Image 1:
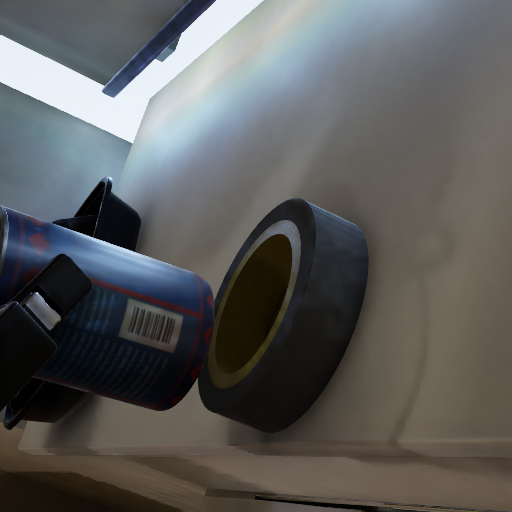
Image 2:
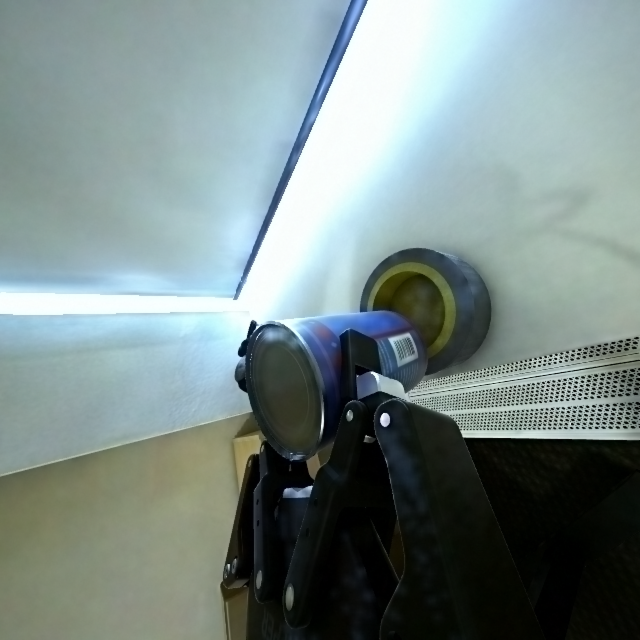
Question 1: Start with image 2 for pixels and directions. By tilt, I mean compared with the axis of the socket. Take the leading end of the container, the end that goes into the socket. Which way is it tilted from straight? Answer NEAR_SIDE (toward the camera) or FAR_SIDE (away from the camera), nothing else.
FAR_SIDE
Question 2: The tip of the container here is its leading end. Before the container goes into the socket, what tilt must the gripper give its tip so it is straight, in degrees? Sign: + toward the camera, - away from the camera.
+9°
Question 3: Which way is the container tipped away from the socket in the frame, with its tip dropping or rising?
rising
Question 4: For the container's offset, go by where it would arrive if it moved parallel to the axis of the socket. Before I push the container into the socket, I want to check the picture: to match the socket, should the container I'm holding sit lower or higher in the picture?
higher
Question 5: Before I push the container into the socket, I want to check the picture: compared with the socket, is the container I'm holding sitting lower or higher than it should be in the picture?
lower
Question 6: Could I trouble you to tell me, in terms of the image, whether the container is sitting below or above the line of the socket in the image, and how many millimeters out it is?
Below, 33.9 mm
